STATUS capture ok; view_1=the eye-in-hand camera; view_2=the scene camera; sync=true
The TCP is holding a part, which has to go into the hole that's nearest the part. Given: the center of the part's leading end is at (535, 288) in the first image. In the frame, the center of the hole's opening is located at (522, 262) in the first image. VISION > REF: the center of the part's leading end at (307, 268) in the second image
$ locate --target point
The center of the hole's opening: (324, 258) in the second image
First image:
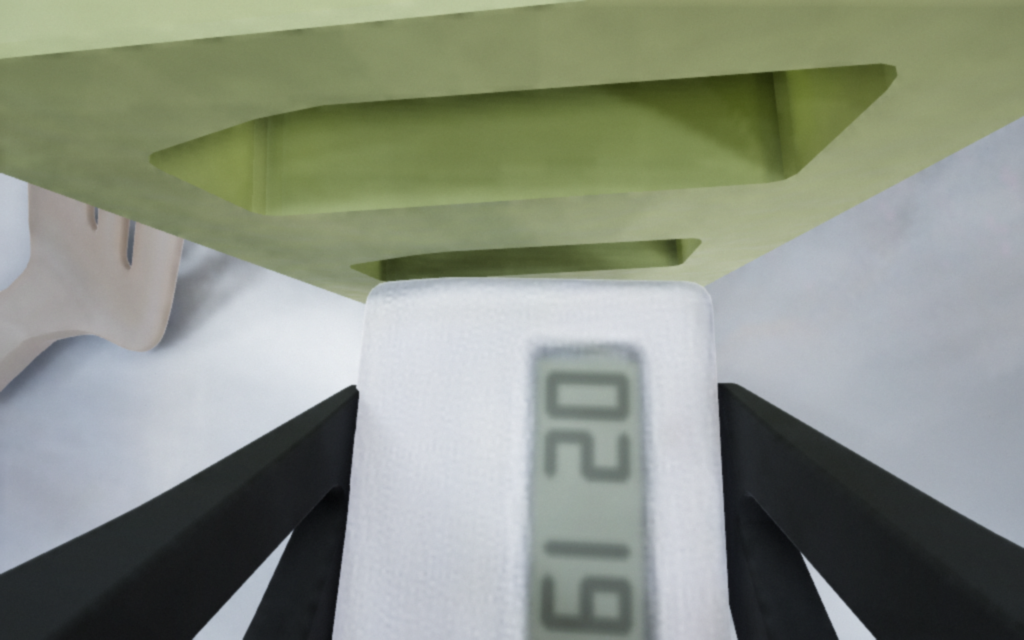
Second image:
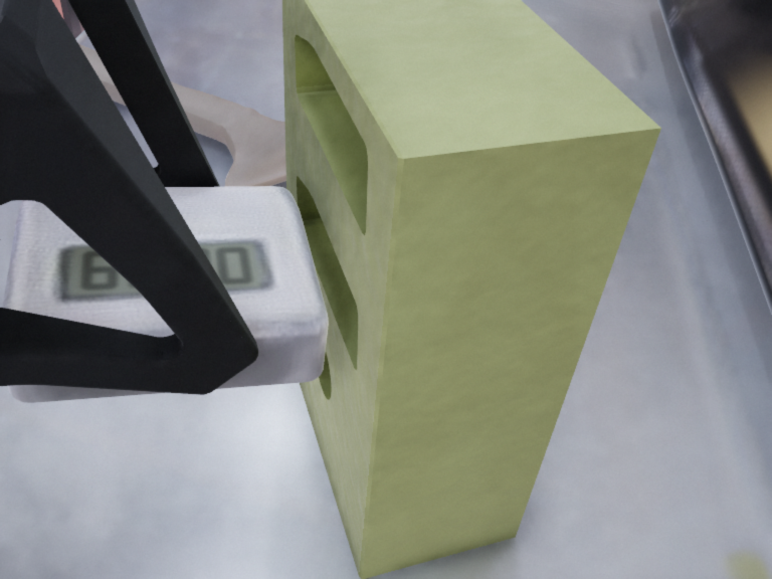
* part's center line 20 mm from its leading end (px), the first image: (532, 414)
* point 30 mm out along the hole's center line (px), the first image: (530, 452)
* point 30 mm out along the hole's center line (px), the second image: (189, 279)
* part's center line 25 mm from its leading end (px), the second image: (192, 273)
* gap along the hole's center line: 4.3 mm
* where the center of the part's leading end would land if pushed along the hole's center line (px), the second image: (326, 265)
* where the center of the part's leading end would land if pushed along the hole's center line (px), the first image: (534, 262)
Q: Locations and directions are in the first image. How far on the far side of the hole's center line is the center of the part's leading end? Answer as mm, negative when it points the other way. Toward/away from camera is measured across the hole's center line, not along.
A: +0.5
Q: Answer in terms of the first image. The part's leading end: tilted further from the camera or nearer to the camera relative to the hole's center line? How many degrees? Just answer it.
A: 5° further
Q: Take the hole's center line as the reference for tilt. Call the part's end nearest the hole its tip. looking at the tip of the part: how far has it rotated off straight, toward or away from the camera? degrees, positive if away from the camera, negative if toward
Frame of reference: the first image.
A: +5°
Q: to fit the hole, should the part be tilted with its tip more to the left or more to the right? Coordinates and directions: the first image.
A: left
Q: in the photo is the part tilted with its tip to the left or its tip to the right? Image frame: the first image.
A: right
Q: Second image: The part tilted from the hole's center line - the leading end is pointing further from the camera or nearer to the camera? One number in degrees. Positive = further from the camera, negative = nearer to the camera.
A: 0
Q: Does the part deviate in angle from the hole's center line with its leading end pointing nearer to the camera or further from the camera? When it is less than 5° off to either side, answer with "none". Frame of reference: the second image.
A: none
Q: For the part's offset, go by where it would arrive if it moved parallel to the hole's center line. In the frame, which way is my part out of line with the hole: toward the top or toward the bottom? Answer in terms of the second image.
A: bottom
